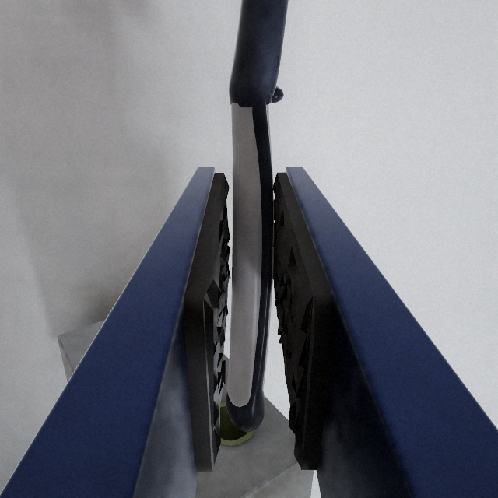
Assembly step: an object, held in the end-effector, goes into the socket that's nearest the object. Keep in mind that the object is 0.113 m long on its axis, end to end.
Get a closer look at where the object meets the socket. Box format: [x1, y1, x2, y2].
[140, 268, 370, 498]
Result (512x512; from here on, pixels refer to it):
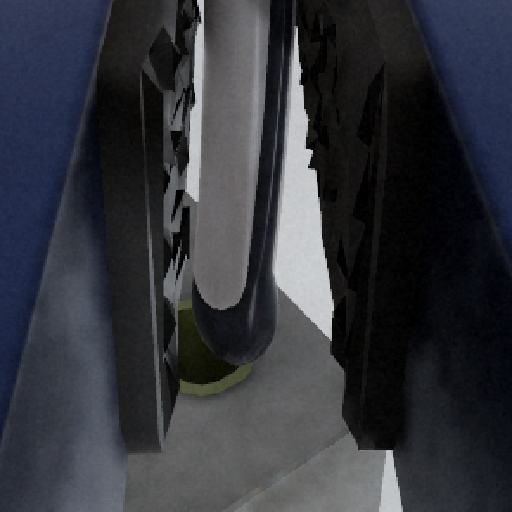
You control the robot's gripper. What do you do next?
Shift the object 4 mm left and 8 mm away from the camera. Then guide it straight in.
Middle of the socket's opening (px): x=199, y=343
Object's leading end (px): x=234, y=338
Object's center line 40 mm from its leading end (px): x=240, y=55
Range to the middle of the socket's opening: 13.1 cm
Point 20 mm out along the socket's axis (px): x=198, y=226
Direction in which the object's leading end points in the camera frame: [-0.02, 0.90, 0.44]
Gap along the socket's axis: 10 mm
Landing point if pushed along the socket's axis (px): x=233, y=395
